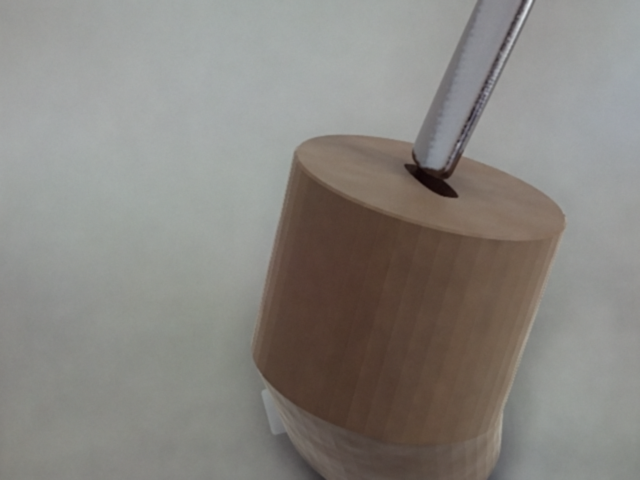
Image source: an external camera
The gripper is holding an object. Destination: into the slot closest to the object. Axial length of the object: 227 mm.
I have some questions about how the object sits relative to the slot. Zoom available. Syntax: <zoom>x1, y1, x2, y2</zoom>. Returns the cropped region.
<zoom>290, 0, 580, 290</zoom>
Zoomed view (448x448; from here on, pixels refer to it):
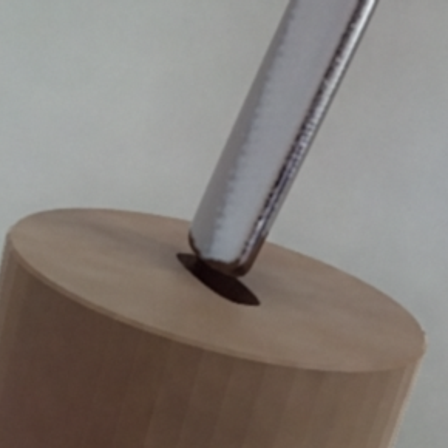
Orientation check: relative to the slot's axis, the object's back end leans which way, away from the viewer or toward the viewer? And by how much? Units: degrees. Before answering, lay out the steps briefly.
If it were straight, the object would be seen about 75° from end-on
It's seen about 80° from end-on
Its back end leans 80 - 75 = 5° away from the viewer, so its leading end points toward the viewer
So: away, 5°
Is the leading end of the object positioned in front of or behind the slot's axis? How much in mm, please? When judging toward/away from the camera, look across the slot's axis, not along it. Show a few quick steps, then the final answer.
Leading end at (212, 262), slot at (216, 278)
Gap along the axis ≈ 1.5 mm
Pushed straight in, it lands at (209, 271)
Its miss has a component of 4.9 px away from the viewer
Scale that way ≈ 1.75 px/mm
Offset = 4.9 / 1.75 = 2.8 mm
So: behind, 2.8 mm
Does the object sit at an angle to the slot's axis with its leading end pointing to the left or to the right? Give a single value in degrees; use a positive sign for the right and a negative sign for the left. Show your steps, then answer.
Leading end at (212, 262)
30 mm back along its center line: (296, 77)
If it were straight, that would be at (266, 68)
The difference has a component of 31.7 px to the right
At about 6.88 px/mm, that's 31.7 / 6.88 = 4.6 mm
Its back end leans asin(4.6 / 30) = 9° that way, so its leading end points to the left
So: -9
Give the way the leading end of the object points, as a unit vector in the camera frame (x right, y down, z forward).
[-0.38, 0.88, 0.29]
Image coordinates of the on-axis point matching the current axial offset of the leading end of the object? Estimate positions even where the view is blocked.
(219, 268)
